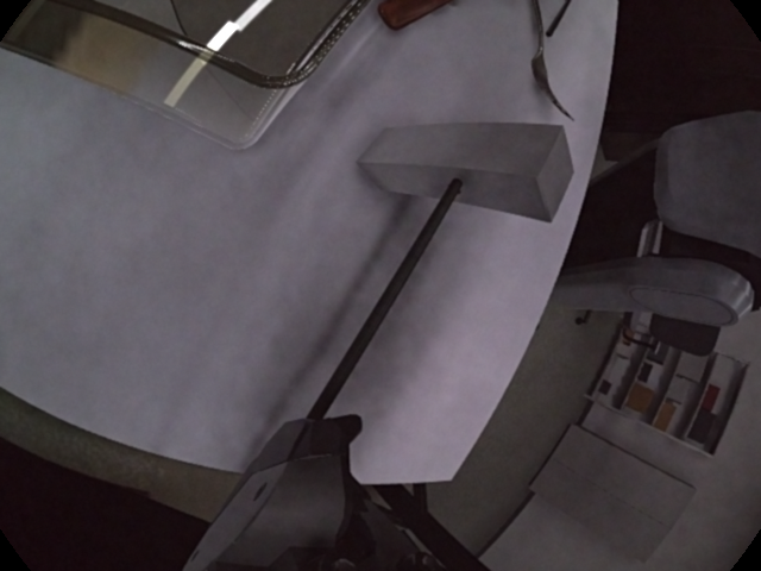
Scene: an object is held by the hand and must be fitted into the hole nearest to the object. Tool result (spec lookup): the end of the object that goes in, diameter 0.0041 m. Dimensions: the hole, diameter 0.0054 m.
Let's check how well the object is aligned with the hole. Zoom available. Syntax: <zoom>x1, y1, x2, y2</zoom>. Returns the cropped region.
<zoom>390, 150, 510, 270</zoom>
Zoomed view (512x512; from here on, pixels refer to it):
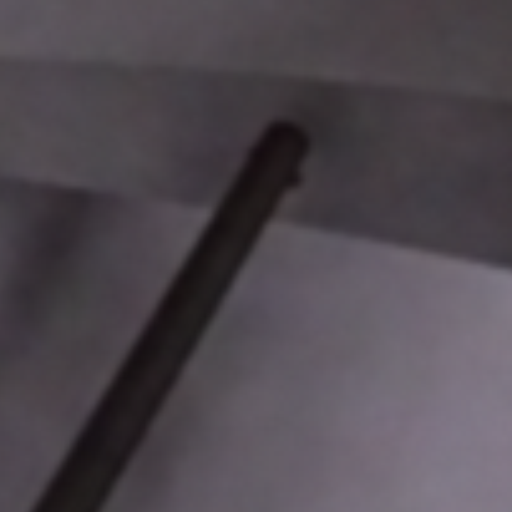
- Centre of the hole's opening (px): (274, 166)
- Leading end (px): (293, 129)
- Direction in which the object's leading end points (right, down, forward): [0.52, -0.85, 0.11]
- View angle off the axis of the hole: 61°
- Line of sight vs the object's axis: 60°
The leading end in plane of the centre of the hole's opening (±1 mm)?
Yes
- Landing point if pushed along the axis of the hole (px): (295, 126)
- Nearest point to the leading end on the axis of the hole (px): (272, 169)
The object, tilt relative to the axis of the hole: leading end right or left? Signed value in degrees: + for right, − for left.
-3
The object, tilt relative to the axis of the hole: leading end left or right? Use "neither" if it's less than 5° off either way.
neither
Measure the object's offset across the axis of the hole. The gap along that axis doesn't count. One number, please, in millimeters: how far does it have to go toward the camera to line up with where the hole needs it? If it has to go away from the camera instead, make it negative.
-7.7 mm
